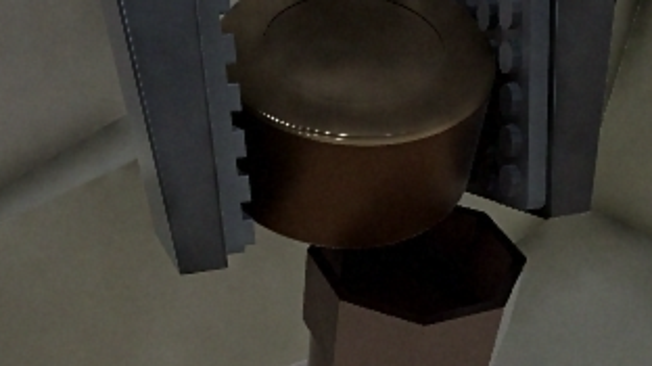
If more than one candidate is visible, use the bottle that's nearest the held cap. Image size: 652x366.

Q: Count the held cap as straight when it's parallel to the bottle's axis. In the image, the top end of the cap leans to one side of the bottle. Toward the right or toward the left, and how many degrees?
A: Toward the right, 2°
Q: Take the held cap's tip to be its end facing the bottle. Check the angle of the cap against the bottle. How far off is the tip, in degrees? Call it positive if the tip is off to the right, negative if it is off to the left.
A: -2°
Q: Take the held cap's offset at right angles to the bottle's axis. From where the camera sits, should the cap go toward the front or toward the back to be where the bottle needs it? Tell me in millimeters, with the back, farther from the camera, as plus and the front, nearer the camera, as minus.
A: -10.3 mm
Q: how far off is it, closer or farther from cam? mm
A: farther, 10.3 mm
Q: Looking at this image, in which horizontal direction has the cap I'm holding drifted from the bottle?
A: To the left.
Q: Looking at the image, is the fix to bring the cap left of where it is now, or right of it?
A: The fix is to bring it right.
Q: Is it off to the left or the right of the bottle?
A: left
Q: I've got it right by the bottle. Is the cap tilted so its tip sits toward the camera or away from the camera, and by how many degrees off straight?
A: Tip away from the camera, 8°
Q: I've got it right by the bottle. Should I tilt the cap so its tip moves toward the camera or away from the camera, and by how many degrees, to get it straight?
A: Tip toward the camera, 8°
